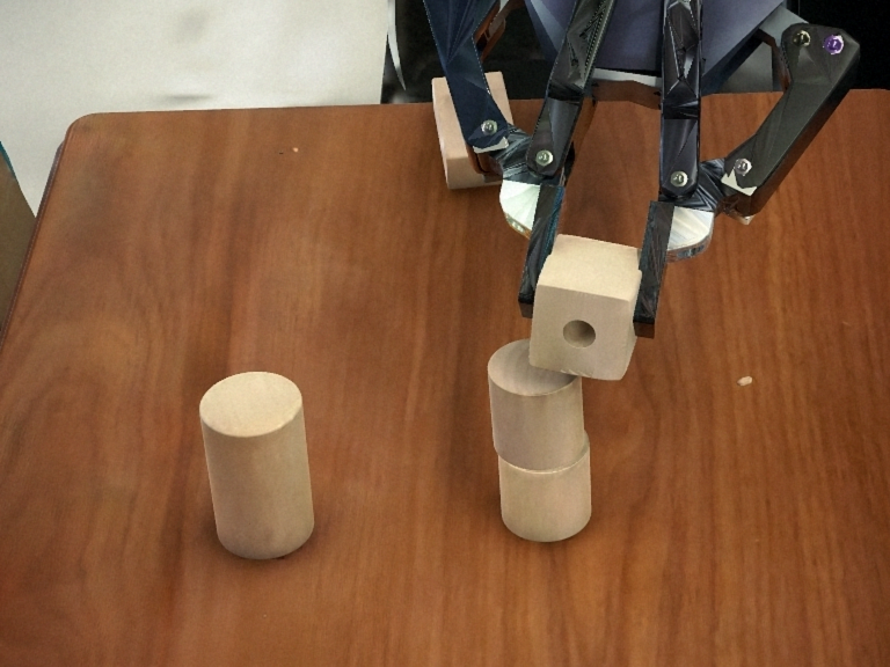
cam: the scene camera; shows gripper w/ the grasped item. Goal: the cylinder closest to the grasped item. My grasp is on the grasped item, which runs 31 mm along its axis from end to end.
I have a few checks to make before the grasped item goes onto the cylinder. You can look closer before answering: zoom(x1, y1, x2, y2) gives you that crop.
zoom(370, 190, 700, 520)
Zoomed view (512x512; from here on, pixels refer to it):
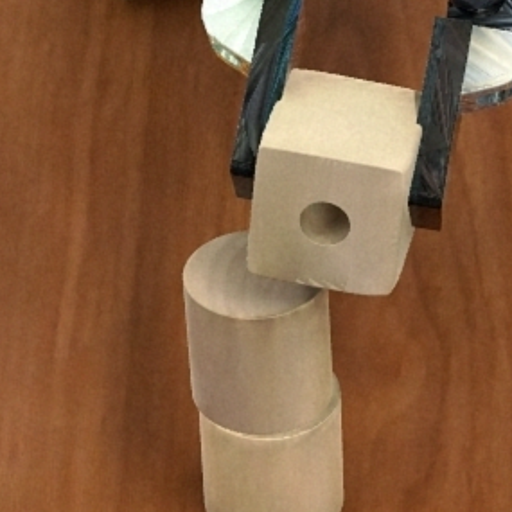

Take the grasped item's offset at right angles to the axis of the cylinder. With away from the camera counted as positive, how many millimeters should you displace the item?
2.7 mm

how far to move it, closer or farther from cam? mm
farther, 2.7 mm

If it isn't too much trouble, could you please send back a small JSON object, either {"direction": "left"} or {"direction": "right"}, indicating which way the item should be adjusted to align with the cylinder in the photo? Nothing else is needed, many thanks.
{"direction": "left"}

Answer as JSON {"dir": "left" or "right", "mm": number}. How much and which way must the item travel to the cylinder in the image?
{"dir": "left", "mm": 15.5}

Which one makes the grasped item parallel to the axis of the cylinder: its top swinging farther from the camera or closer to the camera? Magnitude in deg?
1 degree closer

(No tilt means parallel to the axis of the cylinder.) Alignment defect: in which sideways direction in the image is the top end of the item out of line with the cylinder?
Right

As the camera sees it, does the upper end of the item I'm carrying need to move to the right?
No

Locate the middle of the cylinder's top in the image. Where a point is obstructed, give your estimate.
(254, 273)

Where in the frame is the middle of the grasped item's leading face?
(332, 247)

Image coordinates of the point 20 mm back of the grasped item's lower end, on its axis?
(341, 163)

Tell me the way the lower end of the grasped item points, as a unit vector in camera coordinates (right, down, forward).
[-0.05, 0.81, 0.59]

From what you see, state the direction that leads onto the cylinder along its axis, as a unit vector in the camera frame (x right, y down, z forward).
[0.06, 0.79, 0.60]

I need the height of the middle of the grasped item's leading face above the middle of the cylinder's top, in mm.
7.7

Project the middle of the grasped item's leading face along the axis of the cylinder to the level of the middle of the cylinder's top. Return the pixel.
(333, 278)
